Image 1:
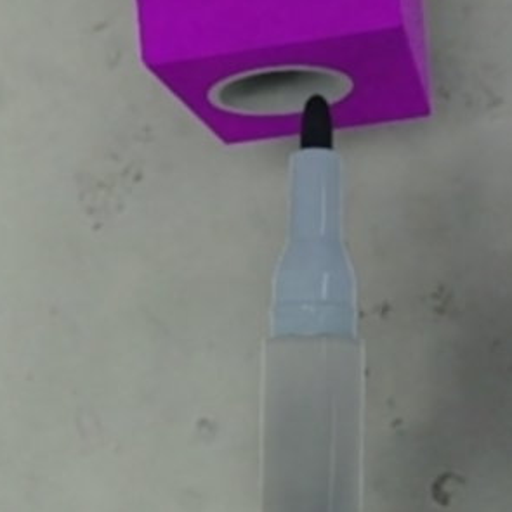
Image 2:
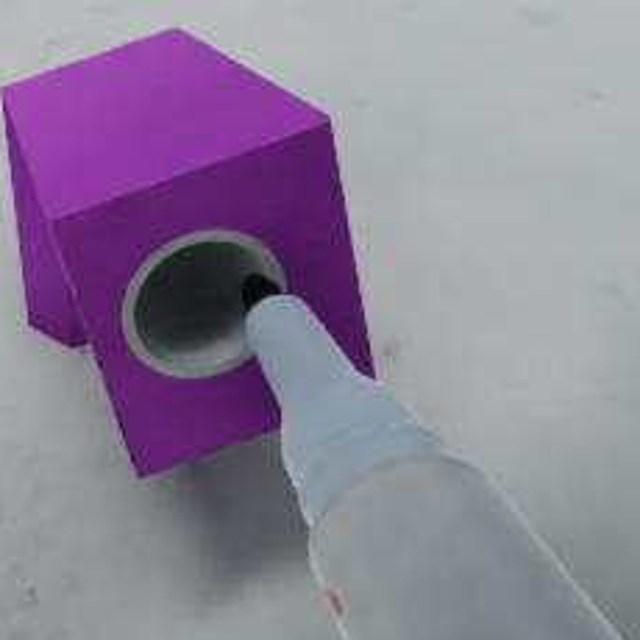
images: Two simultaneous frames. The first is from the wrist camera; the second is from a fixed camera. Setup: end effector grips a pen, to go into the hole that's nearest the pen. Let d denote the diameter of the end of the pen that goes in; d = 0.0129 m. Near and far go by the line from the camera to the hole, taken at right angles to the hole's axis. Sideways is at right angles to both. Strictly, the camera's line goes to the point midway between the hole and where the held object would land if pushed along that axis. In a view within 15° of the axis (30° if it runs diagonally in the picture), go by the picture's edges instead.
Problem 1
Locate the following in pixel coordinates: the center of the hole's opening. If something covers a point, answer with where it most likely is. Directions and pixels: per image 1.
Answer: (280, 91)

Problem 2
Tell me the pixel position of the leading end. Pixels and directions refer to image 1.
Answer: (316, 94)

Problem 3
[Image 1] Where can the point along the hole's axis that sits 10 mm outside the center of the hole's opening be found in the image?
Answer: (286, 169)

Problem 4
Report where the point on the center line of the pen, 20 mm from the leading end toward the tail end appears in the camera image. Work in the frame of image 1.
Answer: (314, 253)

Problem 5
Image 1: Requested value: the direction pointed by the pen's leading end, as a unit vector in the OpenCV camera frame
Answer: [0.02, -1.00, -0.03]

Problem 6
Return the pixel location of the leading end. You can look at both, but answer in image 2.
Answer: (251, 280)

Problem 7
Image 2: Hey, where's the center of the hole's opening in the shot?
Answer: (205, 306)

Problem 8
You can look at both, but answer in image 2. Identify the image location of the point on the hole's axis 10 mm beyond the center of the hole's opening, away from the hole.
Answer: (242, 363)

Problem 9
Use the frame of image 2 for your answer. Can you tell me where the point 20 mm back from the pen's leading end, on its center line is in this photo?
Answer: (332, 412)

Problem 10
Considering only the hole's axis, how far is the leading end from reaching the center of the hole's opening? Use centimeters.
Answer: 0.19 cm

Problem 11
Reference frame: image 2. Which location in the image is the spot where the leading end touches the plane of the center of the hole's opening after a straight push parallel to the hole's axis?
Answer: (244, 271)

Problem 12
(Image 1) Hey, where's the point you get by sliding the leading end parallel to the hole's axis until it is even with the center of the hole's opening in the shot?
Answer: (315, 79)

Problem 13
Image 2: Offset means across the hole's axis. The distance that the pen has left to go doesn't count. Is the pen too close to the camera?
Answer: Yes.

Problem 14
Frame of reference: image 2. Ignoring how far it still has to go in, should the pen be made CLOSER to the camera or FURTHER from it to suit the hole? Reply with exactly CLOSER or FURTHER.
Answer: FURTHER

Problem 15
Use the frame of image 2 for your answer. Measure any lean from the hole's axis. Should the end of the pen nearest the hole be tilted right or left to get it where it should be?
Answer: left

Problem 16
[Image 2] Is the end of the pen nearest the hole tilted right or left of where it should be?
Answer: right

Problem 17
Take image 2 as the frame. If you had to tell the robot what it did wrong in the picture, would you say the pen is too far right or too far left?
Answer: I'd say it's too far right.

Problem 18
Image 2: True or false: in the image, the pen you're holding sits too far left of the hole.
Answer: False
